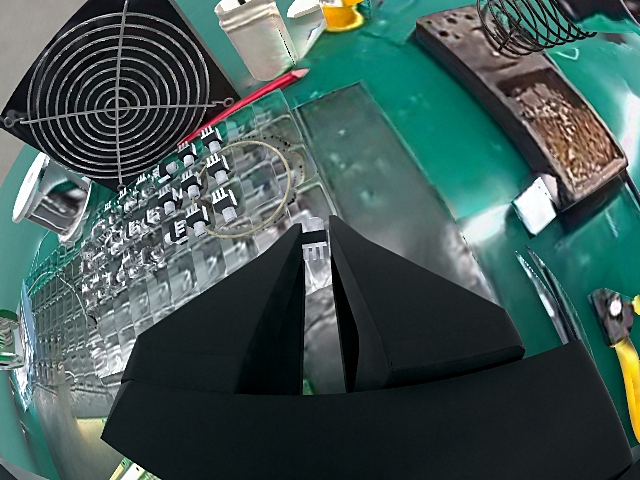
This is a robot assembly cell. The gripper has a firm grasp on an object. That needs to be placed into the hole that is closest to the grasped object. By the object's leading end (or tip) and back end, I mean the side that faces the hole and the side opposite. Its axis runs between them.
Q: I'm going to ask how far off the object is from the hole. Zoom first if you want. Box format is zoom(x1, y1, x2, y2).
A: zoom(270, 190, 380, 300)
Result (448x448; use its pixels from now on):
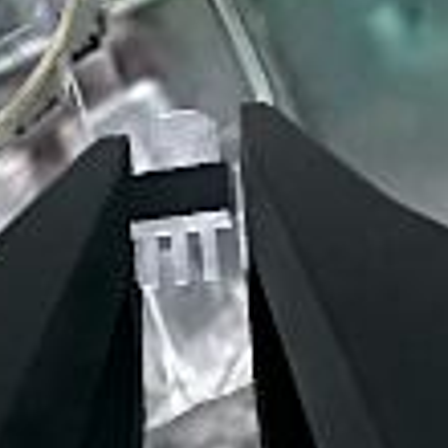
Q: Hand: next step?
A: It's lined up and straight, so slide it straight in.
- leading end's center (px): (201, 222)
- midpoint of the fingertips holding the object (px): (187, 180)
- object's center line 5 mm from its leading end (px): (188, 207)
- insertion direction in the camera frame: [0.25, 0.26, 0.93]
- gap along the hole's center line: 10.5 mm
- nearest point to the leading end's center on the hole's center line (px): (212, 232)
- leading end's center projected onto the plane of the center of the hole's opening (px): (226, 247)
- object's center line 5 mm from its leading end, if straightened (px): (187, 208)
